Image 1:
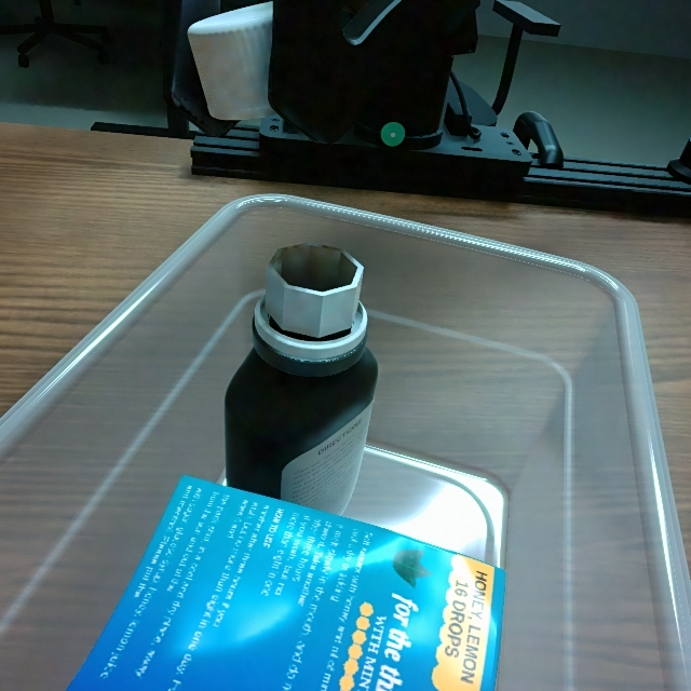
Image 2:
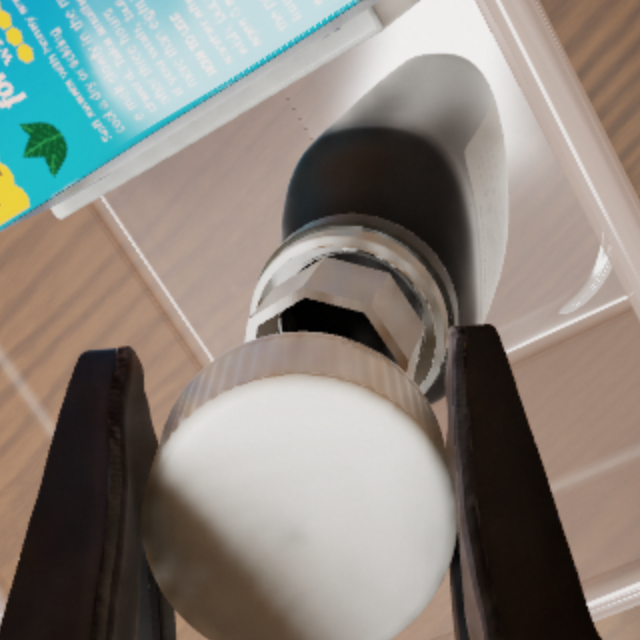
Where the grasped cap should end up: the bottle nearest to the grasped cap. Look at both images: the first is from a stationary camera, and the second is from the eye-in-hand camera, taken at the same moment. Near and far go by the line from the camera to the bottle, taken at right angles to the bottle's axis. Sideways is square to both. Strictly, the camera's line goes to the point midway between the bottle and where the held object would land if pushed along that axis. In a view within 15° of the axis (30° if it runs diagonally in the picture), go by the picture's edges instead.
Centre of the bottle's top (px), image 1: [316, 267]
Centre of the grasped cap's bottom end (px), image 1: [280, 97]
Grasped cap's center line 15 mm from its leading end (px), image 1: [260, 15]
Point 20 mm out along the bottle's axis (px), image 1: [323, 192]
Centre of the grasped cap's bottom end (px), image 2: [303, 470]
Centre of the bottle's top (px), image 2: [322, 371]
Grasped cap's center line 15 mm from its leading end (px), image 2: [301, 525]
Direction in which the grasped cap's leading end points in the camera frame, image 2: [-0.07, -0.29, 0.96]
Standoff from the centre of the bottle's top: 3.93 cm
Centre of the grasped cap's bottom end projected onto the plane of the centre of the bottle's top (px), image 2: [380, 329]
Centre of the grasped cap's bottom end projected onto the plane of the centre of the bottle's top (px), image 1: [273, 260]
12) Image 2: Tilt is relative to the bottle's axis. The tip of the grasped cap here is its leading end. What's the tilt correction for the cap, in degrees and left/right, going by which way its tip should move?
8° right
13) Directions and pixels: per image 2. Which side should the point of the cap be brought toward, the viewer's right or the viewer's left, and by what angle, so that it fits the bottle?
The viewer's right, 8°
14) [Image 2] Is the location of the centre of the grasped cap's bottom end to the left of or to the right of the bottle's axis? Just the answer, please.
Right
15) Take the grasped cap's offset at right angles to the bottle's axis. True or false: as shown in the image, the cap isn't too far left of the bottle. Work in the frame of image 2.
True
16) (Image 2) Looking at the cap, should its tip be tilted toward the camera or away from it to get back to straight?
toward
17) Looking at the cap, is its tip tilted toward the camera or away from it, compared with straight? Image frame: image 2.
away
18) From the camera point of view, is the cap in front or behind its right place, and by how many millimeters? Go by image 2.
In front, 9.9 mm
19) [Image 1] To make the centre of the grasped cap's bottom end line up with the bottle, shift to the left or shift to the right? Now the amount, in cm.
Right, 1.05 cm
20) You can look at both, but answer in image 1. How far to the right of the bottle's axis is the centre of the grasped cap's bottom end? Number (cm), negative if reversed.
-1.05
